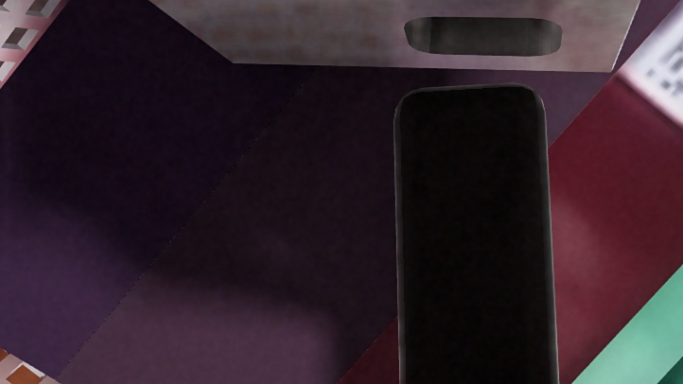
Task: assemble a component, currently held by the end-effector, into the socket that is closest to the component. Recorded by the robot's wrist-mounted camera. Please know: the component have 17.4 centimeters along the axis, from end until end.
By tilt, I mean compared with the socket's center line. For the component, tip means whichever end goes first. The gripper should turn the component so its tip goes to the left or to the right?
So the tip goes to the right.
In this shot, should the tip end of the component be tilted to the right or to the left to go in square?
It should be tilted to the right.
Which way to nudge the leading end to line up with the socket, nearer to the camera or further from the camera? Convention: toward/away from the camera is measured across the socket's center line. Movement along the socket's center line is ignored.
Nearer
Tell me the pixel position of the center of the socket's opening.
(482, 37)
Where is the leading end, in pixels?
(468, 91)
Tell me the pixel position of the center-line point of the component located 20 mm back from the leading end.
(473, 217)
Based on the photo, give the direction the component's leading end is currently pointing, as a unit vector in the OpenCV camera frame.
[-0.04, -0.97, 0.22]
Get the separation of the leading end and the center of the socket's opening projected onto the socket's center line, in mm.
7.7
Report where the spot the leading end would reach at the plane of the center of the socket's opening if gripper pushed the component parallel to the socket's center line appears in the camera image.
(470, 45)
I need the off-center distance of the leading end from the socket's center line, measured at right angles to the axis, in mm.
4.4
